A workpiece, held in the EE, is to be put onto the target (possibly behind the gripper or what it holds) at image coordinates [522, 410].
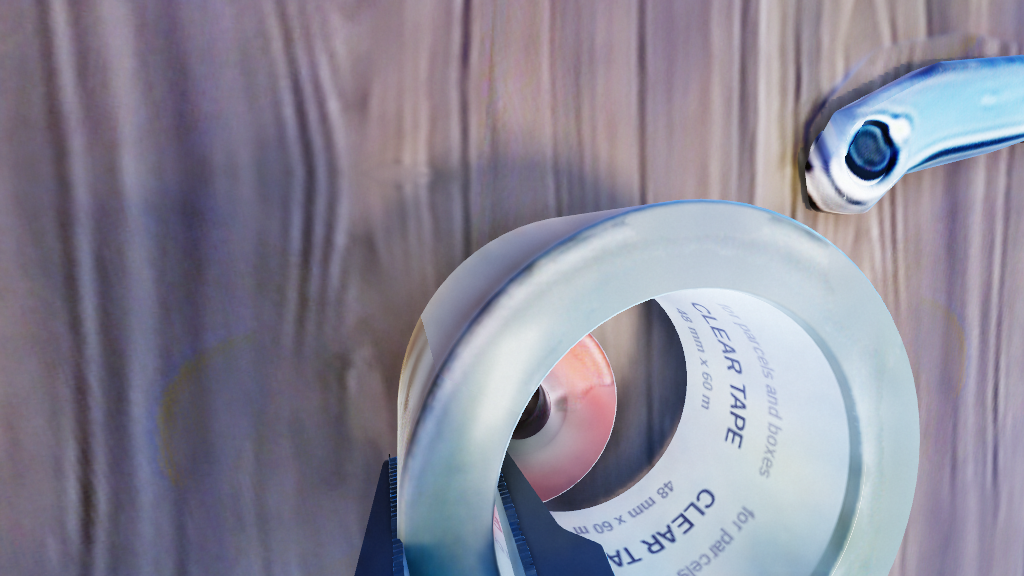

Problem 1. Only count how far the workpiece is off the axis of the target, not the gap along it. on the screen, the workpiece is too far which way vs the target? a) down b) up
b
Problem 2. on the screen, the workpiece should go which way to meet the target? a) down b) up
a
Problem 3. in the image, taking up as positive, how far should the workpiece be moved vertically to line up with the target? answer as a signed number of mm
-5.3 mm
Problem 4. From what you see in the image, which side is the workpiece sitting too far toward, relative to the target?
The right
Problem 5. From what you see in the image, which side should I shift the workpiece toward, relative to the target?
The left
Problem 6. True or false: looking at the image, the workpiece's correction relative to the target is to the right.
False
